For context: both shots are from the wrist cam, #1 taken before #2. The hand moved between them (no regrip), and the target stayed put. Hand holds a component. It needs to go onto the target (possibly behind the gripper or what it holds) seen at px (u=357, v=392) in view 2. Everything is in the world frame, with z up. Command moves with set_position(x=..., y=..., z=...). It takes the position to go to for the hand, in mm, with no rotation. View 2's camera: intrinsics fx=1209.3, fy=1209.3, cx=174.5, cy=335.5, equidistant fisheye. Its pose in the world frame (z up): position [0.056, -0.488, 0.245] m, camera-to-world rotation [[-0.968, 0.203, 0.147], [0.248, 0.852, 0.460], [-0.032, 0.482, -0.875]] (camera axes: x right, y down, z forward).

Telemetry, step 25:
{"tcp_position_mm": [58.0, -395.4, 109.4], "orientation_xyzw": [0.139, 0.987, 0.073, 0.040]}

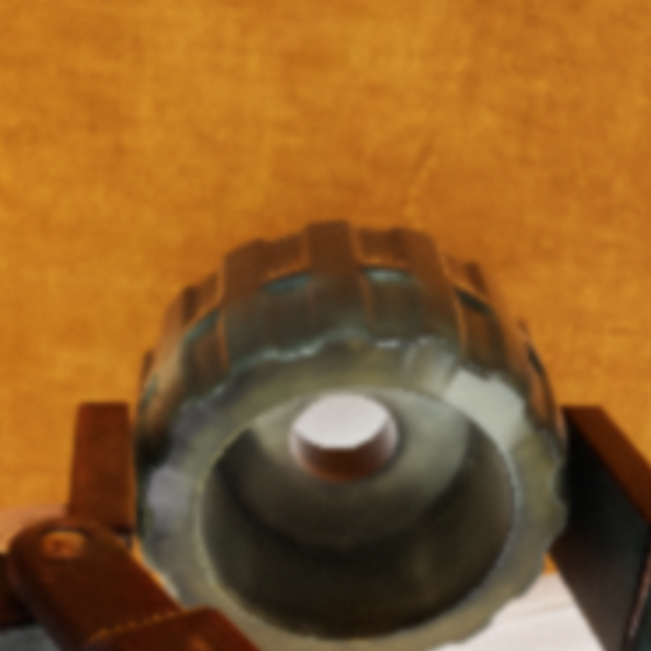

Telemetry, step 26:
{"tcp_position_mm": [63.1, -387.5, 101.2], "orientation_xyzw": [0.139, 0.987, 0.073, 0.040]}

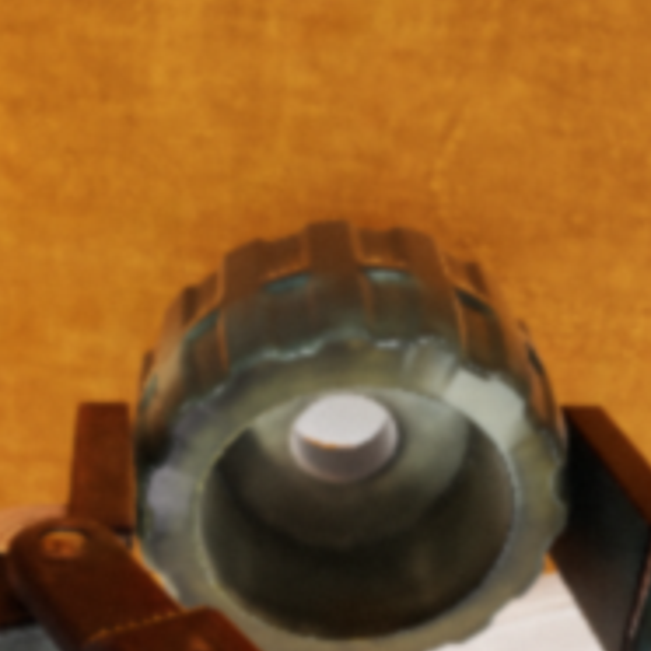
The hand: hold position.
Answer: set_position(x=63.1, y=-387.5, z=101.2)
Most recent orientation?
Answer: [0.139, 0.987, 0.073, 0.040]
